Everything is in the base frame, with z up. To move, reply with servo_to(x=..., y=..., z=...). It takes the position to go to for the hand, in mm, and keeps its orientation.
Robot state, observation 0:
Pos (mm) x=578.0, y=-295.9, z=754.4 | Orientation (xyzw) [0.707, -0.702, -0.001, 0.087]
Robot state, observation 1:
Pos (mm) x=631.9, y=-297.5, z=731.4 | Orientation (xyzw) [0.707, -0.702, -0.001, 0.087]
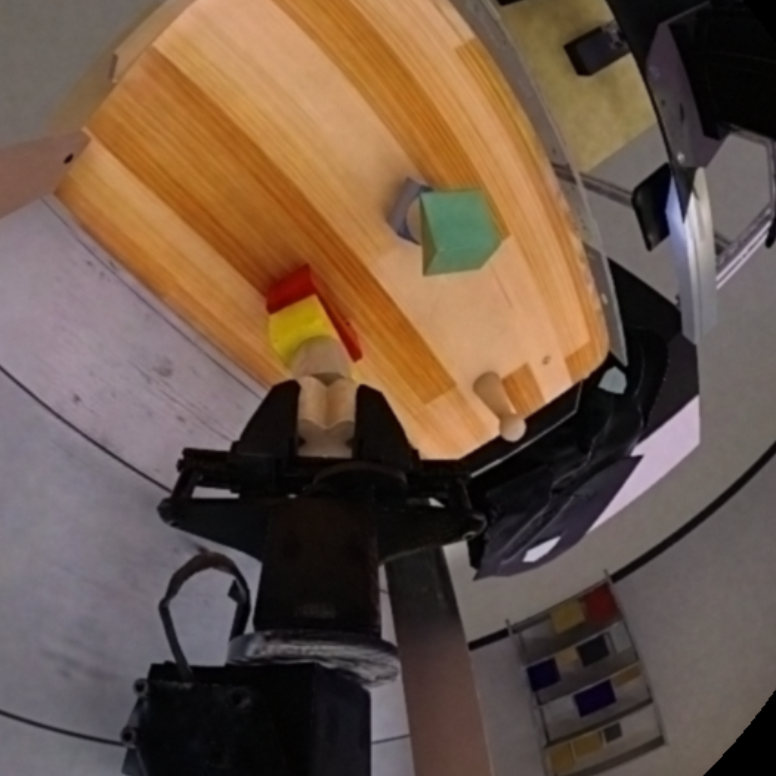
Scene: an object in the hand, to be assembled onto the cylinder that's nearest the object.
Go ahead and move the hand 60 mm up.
servo_to(x=631.9, y=-297.5, z=791.4)

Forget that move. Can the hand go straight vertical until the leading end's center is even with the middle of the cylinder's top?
servo_to(x=631.9, y=-297.5, z=727.3)

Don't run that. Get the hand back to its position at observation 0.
servo_to(x=578.0, y=-295.9, z=754.4)
